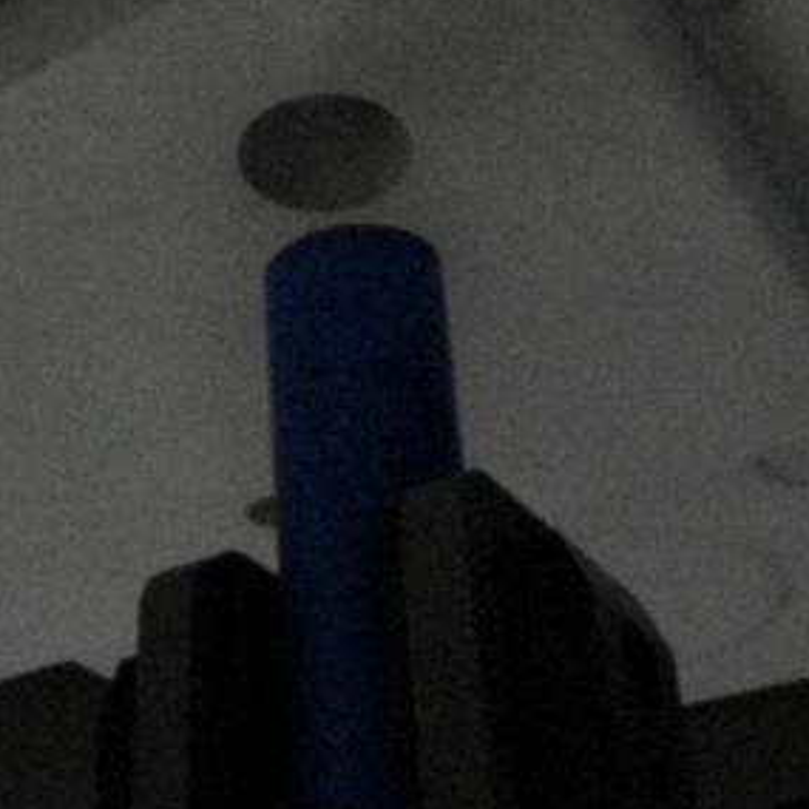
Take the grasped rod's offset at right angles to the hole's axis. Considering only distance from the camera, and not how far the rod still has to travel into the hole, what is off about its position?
It is too close to the camera
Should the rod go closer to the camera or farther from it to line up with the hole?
Farther
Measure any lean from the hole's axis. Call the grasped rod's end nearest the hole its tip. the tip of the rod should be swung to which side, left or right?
right
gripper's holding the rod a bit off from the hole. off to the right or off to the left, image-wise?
to the right
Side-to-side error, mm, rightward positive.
2.1 mm
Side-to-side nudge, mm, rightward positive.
-2.1 mm
